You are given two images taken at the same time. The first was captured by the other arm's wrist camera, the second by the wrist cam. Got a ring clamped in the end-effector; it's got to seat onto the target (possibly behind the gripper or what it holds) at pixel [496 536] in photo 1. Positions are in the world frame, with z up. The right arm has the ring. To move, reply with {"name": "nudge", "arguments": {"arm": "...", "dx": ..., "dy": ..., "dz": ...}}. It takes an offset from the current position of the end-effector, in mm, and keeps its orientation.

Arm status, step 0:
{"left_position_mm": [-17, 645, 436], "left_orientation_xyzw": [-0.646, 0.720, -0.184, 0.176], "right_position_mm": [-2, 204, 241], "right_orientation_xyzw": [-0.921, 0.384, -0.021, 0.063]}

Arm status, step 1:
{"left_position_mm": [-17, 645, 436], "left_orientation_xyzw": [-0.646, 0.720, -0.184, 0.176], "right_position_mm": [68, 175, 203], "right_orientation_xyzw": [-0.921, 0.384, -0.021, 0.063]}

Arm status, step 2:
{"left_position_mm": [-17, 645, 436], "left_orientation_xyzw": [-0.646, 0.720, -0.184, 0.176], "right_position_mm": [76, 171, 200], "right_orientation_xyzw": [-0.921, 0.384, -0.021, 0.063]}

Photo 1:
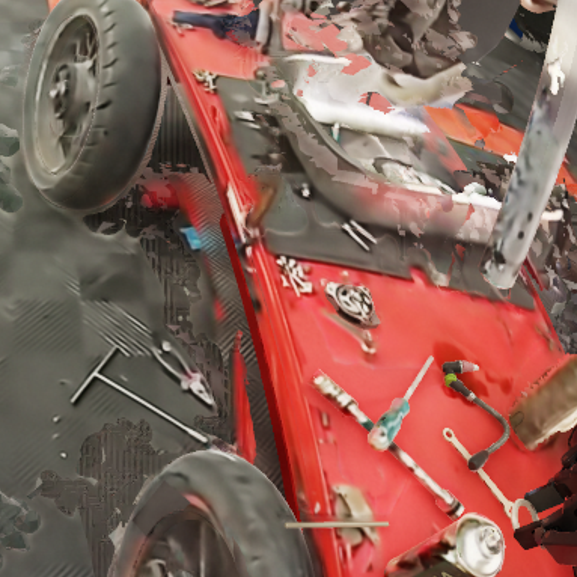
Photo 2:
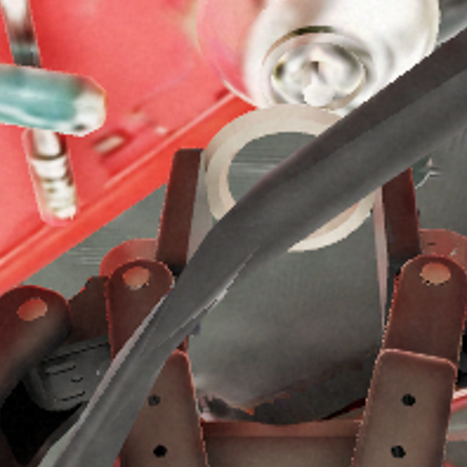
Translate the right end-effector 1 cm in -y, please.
{"name": "nudge", "arguments": {"arm": "right", "dx": 0, "dy": -10, "dz": 0}}
